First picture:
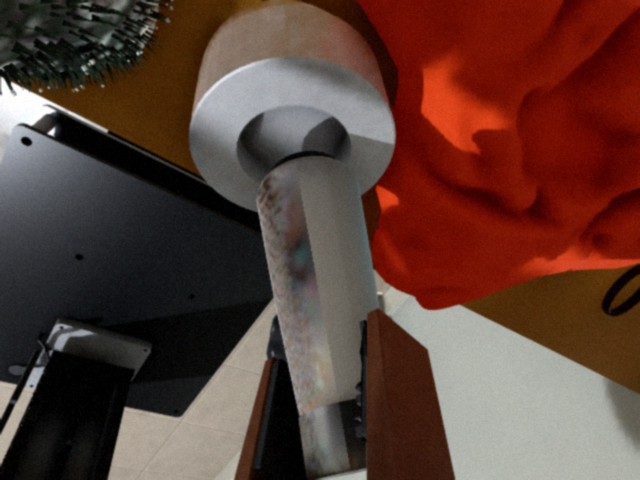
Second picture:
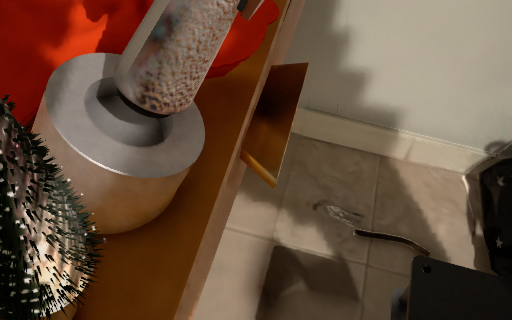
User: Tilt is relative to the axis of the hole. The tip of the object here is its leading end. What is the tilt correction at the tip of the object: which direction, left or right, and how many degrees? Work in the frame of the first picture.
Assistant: Right, 5°
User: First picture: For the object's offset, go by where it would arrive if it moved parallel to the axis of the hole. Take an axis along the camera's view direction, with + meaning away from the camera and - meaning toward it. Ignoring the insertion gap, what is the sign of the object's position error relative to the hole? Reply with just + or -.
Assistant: +
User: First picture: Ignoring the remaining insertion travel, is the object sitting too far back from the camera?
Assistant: Yes.
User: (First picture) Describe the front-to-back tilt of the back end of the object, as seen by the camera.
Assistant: Leaning away from the camera
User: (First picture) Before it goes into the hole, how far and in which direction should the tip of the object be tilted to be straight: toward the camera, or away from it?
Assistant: 6° away from the camera
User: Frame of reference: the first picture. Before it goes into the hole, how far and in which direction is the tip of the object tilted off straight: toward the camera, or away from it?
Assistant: 6° toward the camera
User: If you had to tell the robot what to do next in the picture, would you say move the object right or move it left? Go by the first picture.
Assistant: I'd say move it left.
